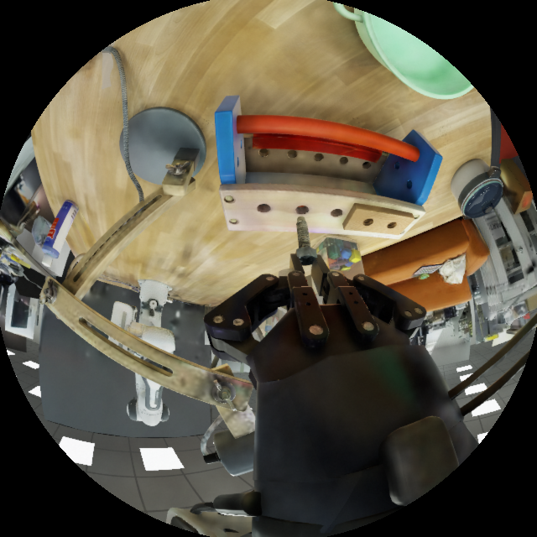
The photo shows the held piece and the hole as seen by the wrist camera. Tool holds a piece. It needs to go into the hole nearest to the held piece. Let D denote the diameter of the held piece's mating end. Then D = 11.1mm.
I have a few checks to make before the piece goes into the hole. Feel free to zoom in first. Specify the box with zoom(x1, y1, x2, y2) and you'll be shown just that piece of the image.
zoom(250, 160, 350, 260)
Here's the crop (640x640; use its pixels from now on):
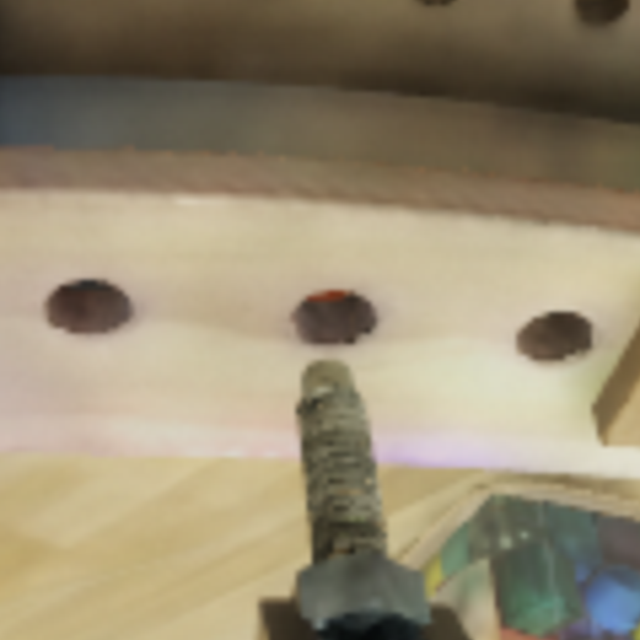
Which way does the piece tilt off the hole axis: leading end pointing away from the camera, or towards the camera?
Away
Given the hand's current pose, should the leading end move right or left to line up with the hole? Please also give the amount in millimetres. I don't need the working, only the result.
Right, 2.3 mm
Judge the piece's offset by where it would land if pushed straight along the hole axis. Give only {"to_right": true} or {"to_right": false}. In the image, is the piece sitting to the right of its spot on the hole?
{"to_right": false}
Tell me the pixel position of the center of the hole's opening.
(333, 319)
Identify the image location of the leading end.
(326, 374)
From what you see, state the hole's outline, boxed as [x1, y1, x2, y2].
[291, 291, 375, 345]
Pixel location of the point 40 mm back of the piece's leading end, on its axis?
(352, 579)
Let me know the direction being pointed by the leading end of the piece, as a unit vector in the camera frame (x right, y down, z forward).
[0.00, -0.88, 0.47]
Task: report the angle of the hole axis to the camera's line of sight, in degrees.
50.1°
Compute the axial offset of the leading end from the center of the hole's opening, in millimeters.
11.2 mm
